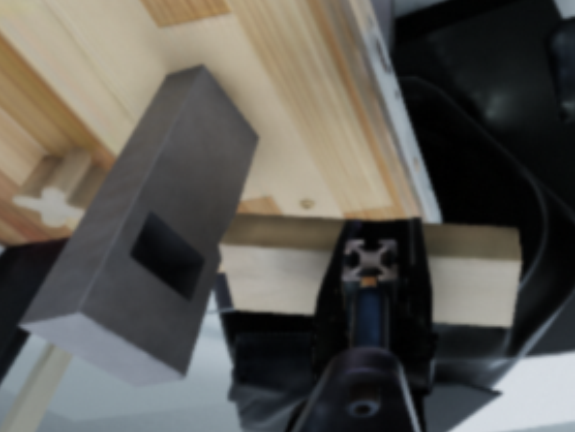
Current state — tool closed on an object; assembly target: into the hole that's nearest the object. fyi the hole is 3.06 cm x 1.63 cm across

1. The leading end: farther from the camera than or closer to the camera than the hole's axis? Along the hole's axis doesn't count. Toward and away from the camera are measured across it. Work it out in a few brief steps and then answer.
Leading end at x=234, y=261, hole at x=170, y=257
Gap along the axis ≈ 21.3 mm
Pushed straight in, it lands at x=177, y=273
Its miss has a component of 4.8 px farther from the camera
Scale that way ≈ 2.19 px/mm
Offset = 4.8 / 2.19 = 2.2 mm
=> Farther

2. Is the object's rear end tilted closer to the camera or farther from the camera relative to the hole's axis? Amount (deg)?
Farther, 10°

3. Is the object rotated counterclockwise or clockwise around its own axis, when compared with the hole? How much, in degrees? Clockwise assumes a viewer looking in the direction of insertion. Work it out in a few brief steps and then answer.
Across its leading end, its midline runs from x=224, y=279 to x=243, y=244
Matched to the hole, that would run from x=226, y=282 to x=242, y=241
So it's rolled about 13° clockwise
=> Clockwise, 13°

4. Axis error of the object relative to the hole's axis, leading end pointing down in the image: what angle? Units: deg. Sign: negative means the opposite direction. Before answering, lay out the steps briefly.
Leading end at x=234, y=261
50 mm back along its center line: x=388, y=273
If it were straight, that would be at x=380, y=230
The difference has a component of 45.8 px down in the image
At about 3.37 px/mm, that's 45.8 / 3.37 = 13.6 mm
Its rear end leans asin(13.6 / 50) = 16° that way, so its leading end points up in the image
=> -16
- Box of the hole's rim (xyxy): [129, 209, 205, 302]
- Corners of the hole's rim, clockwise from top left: x=150, y=209, x=205, y=258, x=190, y=302, x=129, y=255
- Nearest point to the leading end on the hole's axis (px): x=228, y=244
